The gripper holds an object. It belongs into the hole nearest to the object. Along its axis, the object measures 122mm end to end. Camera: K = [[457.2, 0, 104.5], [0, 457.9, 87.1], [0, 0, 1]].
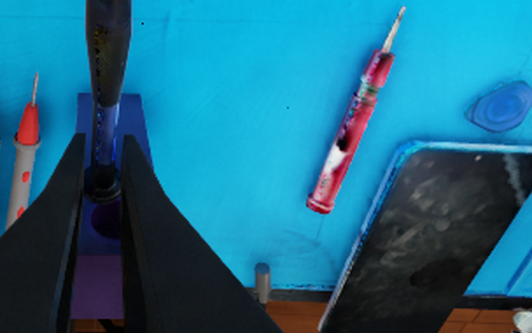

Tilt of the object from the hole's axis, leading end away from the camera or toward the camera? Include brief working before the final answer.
Leading end at (101, 188)
50 mm back along its center line: (106, 63)
If it were straight, that would be at (107, 43)
The difference has a component of 16.0 px toward the camera
At about 1.72 px/mm, that's 16.0 / 1.72 = 9.3 mm
Its back end leans asin(9.3 / 50) = 11° that way, so its leading end points away from the camera
Final answer: away
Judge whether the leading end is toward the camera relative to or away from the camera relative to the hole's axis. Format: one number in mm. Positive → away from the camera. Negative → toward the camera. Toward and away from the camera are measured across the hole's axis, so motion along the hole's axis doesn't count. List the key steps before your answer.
Leading end at (101, 188), hole at (116, 218)
Gap along the axis ≈ 11.4 mm
Pushed straight in, it lands at (100, 214)
Its miss has a component of 3.6 px away from the camera
Scale that way ≈ 2.27 px/mm
Offset = 3.6 / 2.27 = 1.6 mm
Final answer: 1.6
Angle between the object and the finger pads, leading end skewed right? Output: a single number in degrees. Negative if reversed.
1
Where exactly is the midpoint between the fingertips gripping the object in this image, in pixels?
(103, 146)
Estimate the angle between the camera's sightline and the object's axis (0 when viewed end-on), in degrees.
37°
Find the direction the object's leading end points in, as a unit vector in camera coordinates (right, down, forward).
[-0.03, 0.76, 0.65]
